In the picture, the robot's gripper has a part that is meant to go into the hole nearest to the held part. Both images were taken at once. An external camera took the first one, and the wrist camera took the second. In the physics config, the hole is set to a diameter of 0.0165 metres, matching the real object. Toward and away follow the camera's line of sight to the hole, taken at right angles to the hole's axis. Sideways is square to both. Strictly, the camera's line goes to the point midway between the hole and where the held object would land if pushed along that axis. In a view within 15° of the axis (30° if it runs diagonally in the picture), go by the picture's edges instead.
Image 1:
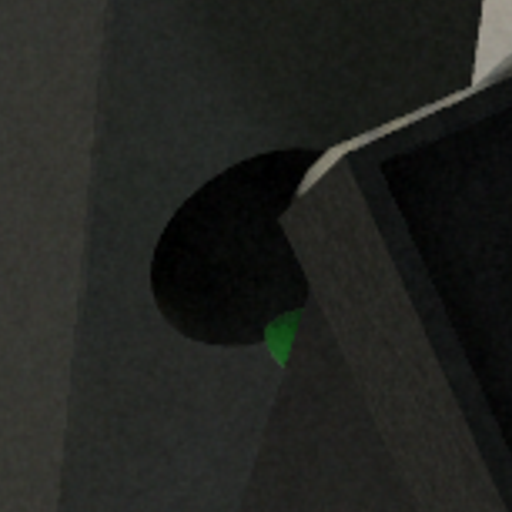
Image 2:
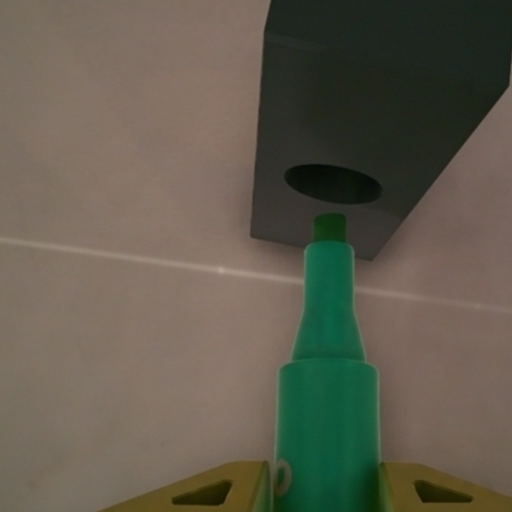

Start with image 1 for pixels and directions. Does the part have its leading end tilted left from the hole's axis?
yes

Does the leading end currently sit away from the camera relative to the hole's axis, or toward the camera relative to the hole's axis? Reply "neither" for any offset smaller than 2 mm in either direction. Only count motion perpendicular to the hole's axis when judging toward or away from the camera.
away

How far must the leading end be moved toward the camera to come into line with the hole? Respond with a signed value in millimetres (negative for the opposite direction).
3

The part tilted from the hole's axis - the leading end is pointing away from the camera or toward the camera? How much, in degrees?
away, 2.6°

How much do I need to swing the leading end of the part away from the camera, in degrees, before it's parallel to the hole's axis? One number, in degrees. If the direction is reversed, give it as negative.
-2.6
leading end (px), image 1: (288, 318)
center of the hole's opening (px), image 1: (263, 248)
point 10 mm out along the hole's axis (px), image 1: (325, 336)
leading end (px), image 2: (330, 213)
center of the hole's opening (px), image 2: (333, 185)
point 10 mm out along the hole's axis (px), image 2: (323, 243)
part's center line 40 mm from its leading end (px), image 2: (327, 467)
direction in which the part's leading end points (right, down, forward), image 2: [0.01, -0.90, 0.43]
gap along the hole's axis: 4 mm
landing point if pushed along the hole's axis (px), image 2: (333, 192)
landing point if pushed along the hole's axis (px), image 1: (265, 285)

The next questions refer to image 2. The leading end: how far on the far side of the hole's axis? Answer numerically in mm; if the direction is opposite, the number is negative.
3

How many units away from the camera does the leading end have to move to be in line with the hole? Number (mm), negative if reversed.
-3

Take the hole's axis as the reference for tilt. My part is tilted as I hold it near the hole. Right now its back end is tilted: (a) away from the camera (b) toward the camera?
b

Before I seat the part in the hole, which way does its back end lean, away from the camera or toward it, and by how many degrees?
Toward the camera, by 7.3 degrees.
